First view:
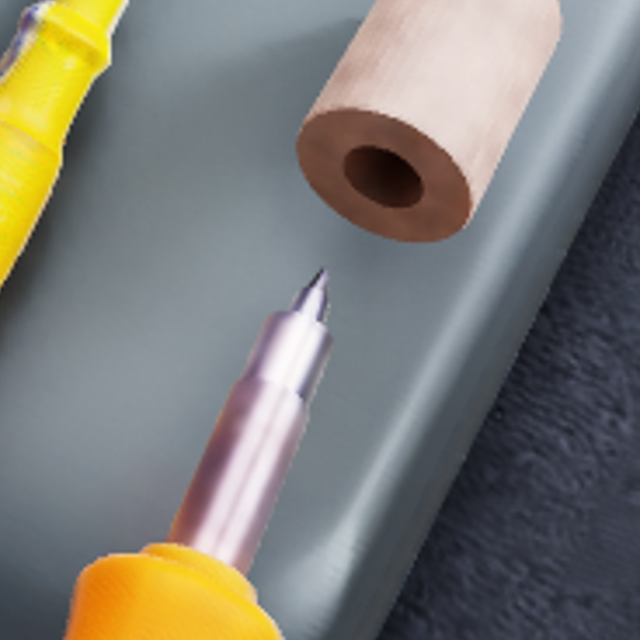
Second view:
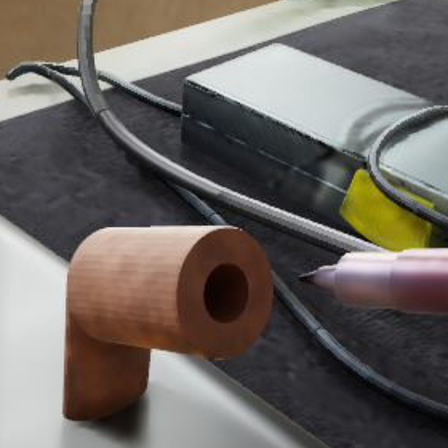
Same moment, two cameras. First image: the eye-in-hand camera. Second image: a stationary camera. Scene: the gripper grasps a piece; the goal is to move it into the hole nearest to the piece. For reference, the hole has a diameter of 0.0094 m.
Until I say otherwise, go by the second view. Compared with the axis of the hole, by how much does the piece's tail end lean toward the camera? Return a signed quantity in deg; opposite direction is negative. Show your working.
If it were straight, the piece would be seen about 48° from end-on
It's seen about 53° from end-on
Its tail end leans 53 - 48 = 5° away from the camera, so its leading end points toward the camera
Answer: -5
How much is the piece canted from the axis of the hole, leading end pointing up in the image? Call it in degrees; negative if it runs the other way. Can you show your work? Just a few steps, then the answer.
Leading end at [300, 278]
10 mm back along its center line: [364, 280]
If it were straight, that would be at [359, 281]
The difference has a component of 1.7 px up in the image
At about 7.67 px/mm, that's 1.7 / 7.67 = 0.2 mm
Its tail end leans asin(0.2 / 10) = 1° that way, so its leading end points down in the image
Answer: -1
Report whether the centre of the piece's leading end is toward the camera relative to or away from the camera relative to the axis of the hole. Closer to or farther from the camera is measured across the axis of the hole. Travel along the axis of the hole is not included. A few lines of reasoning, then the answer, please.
The second view: leading end at [300, 278], hole at [226, 293]
The first view: leading end at [325, 270], hole at [382, 177]
Let g be the gap along the axis, d the offset away from the second view's camera, and s the offset downward in the second view
s ≈ -2.9 mm
In the second view it looks 9.9 mm out along the axis: 0.69 g + 0.72 d + 0.01 s = 9.9
In the first view it looks -0.6 mm across the axis (right is positive): 0.91 d - 0.41 s = -0.6
Solving: g = 16.4 mm, d = -2.0 mm
Answer: toward
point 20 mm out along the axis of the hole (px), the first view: [307, 315]
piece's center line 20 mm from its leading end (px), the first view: [256, 436]
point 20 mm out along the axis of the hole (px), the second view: [328, 301]
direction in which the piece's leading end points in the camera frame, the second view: [-0.60, -0.07, 0.79]
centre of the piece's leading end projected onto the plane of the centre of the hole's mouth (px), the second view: [218, 274]
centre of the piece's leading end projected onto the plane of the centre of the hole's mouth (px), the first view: [386, 157]
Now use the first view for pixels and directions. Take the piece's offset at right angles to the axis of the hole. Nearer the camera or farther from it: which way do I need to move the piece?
Farther from it.
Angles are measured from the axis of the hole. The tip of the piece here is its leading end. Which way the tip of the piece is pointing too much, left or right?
It points too much to the left.
